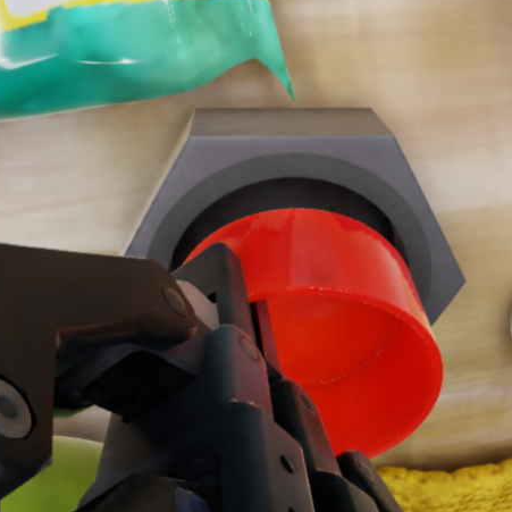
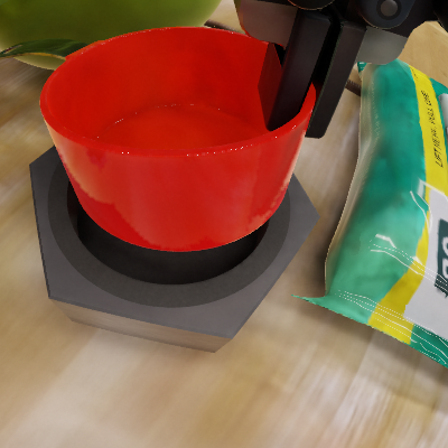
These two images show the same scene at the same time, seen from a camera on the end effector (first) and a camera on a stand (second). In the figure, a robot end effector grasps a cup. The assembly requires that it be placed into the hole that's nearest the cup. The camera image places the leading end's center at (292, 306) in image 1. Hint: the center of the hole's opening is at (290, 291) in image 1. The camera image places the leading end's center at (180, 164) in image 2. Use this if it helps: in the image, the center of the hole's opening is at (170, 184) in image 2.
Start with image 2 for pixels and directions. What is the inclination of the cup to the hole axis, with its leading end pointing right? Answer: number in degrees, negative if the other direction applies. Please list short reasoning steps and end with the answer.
Leading end at (180, 164)
30 mm back along its center line: (176, 84)
If it were straight, that would be at (187, 92)
The difference has a component of 10.8 px left
At about 3.74 px/mm, that's 10.8 / 3.74 = 2.9 mm
Its back end leans asin(2.9 / 30) = 6° that way, so its leading end points right
Answer: 6

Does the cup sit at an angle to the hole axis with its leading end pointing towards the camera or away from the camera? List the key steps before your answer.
If it were straight, the cup would be seen about 41° from end-on
It's seen about 48° from end-on
Its back end leans 48 - 41 = 7° away from the camera, so its leading end points towards the camera
Answer: Towards

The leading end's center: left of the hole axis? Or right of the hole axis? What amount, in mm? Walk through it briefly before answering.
Leading end at (180, 164), hole at (170, 184)
Gap along the axis ≈ 14.3 mm
Pushed straight in, it lands at (178, 189)
Its miss has a component of 8.2 px right
Scale that way ≈ 2.7 px/mm
Offset = 8.2 / 2.7 = 3.0 mm
Answer: Right, 3.0 mm

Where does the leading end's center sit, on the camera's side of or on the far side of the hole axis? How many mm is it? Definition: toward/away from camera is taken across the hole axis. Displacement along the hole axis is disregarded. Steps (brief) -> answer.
Image 2: leading end at (180, 164), hole at (170, 184)
Image 1: leading end at (292, 306), hole at (290, 291)
Let g be the gap along the axis, d the offset away from image 2's camera, and s the offset to the right in image 2
s ≈ 3.0 mm
In image 2 it looks 7.2 mm out along the axis: 0.6 g + 0.8 d - 0.02 s = 7.2
In image 1 it looks 0.0 mm across the axis (right is positive): -0.88 d - 0.47 s = 0.0
Solving: g = 14.2 mm, d = -1.6 mm
Answer: Camera's side, 1.6 mm
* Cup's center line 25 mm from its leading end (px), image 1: (297, 369)
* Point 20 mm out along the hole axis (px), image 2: (172, 148)
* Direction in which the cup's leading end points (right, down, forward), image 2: [0.10, 0.57, 0.82]
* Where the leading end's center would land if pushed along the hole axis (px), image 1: (288, 282)

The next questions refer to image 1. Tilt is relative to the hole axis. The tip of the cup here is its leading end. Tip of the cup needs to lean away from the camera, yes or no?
Yes

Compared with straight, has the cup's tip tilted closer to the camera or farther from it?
Closer to the camera.
